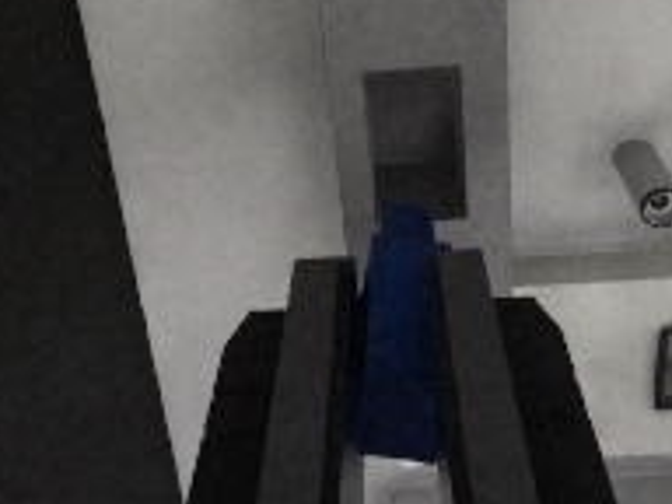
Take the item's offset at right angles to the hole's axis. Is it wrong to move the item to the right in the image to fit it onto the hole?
No
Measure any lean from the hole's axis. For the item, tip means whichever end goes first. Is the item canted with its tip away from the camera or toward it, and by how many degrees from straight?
Tip away from the camera, 6°
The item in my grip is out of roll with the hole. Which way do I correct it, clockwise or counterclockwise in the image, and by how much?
Counterclockwise, by 13°.
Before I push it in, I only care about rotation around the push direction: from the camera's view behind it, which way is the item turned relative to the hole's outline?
Clockwise
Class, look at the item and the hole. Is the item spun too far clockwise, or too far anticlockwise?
clockwise
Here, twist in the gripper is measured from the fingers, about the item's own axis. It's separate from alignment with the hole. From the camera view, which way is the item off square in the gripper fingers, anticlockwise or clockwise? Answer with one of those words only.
clockwise
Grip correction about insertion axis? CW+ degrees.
-12°
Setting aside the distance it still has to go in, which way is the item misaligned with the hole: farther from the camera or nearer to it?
Farther
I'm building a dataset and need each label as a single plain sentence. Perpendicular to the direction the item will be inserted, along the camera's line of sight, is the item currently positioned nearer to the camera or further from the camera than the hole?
It is positioned further from the camera.
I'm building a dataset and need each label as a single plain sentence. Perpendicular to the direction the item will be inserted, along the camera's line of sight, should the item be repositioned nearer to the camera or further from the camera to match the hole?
It should be repositioned nearer to the camera.
